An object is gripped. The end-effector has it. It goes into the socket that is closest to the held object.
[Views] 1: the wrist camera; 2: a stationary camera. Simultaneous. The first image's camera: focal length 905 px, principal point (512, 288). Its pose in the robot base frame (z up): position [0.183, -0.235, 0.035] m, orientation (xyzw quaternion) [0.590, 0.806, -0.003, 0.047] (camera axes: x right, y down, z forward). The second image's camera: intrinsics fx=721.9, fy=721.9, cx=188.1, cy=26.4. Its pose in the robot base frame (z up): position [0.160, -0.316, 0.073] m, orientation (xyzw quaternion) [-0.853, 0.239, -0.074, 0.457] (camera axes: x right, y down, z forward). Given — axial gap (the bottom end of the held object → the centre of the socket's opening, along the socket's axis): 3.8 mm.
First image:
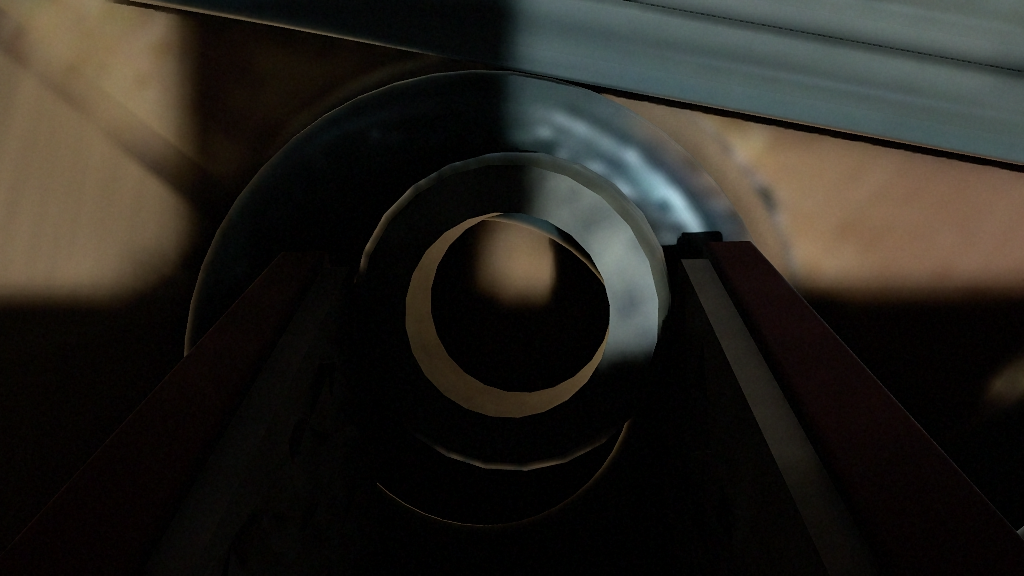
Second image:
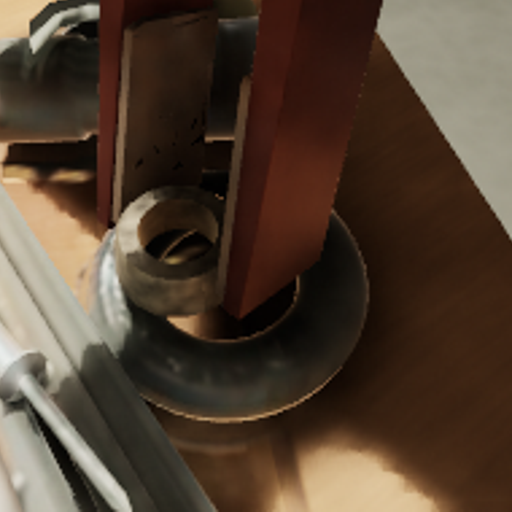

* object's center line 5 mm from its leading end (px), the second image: (178, 241)
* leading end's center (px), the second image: (179, 259)
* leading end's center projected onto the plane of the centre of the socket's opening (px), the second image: (181, 273)
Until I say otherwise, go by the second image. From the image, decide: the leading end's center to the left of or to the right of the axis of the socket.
left
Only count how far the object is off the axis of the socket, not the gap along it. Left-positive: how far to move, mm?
-7.9 mm
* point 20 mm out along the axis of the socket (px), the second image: (215, 186)
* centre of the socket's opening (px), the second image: (223, 261)
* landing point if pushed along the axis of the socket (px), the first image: (523, 299)
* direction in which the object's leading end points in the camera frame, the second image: [0.03, 0.82, 0.57]
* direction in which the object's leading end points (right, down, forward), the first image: [0.12, -0.09, 0.99]
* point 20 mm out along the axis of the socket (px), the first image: (429, 434)
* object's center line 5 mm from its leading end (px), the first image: (512, 310)
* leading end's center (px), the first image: (520, 302)
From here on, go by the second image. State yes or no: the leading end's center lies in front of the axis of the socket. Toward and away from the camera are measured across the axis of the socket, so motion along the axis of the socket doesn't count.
yes
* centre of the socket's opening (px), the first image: (471, 382)
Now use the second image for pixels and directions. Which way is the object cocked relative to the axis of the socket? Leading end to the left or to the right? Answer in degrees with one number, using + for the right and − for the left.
-3
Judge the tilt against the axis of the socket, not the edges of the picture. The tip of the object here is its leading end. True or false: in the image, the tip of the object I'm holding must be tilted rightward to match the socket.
True
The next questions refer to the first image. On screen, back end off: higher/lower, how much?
Lower, 2°
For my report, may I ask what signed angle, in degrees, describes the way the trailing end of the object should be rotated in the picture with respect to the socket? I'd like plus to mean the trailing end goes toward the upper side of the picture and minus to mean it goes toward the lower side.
+2°
